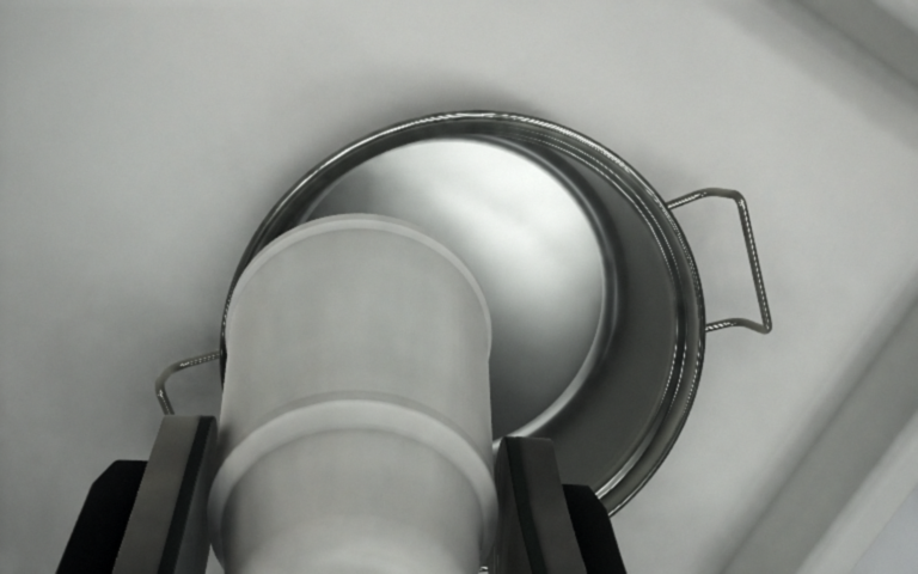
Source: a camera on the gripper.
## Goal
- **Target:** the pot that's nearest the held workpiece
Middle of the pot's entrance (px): (471, 359)
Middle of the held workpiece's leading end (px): (360, 332)
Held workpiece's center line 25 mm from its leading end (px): (357, 413)
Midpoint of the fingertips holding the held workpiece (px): (355, 468)
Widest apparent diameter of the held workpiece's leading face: 262 px
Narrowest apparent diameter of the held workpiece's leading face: 227 px
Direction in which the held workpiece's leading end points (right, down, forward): [-0.07, -0.46, 0.89]
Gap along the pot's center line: 20.8 mm
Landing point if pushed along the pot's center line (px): (353, 297)

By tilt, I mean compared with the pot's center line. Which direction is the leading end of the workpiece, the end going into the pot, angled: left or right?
right

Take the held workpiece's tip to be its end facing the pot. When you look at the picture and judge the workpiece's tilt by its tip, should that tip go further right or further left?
The tip should go further left.

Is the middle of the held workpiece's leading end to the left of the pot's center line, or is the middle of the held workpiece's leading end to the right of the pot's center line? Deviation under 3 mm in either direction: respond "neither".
Left

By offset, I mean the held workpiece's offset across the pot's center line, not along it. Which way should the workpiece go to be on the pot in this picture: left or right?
right

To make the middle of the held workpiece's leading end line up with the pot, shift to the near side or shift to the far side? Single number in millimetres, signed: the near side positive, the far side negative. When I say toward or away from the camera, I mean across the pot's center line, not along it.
-20.4

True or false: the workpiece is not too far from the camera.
True

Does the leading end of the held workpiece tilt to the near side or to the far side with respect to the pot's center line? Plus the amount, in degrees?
Near side, 9 deg

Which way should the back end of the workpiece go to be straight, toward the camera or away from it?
Toward the camera, by 9°.

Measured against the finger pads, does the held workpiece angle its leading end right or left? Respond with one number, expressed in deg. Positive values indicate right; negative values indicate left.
0
